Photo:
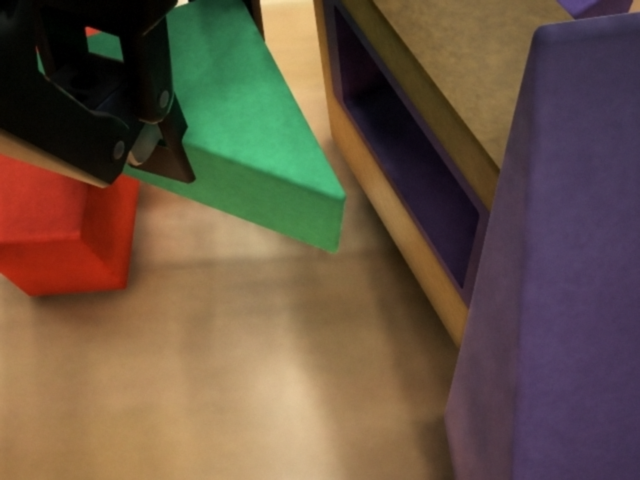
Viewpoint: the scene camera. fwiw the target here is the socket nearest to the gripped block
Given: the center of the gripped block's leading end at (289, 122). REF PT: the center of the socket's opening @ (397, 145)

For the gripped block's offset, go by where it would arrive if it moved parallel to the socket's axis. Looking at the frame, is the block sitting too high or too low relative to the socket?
Too high
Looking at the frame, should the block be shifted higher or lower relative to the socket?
Lower
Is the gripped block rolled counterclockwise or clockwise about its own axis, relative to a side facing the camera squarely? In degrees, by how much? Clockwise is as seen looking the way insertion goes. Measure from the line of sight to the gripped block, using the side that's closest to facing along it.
counterclockwise, 31°
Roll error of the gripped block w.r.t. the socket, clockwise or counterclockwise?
clockwise
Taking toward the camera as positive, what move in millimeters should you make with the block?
19 mm
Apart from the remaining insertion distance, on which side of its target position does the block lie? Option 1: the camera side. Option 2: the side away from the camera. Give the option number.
2
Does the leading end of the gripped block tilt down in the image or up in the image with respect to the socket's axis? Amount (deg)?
down, 1°
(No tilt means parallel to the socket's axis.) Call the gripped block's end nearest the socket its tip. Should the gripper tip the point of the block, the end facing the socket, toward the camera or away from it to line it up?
Toward the camera
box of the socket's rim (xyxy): [333, 2, 480, 290]
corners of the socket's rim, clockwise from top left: (333, 2), (480, 212), (462, 290), (343, 102)
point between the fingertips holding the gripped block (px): (201, 106)
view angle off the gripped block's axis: 78°
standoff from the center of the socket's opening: 22 mm
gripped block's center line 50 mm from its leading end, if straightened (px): (129, 188)
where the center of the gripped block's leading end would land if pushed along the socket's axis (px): (357, 94)
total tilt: 4°
